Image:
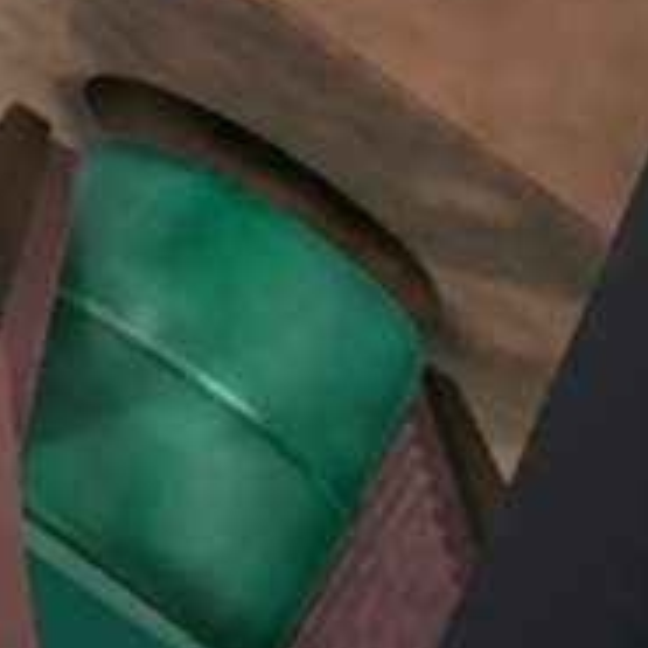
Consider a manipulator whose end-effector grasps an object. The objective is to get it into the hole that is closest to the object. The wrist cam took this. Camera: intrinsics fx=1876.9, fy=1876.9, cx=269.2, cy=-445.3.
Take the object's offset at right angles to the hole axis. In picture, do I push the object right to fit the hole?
No
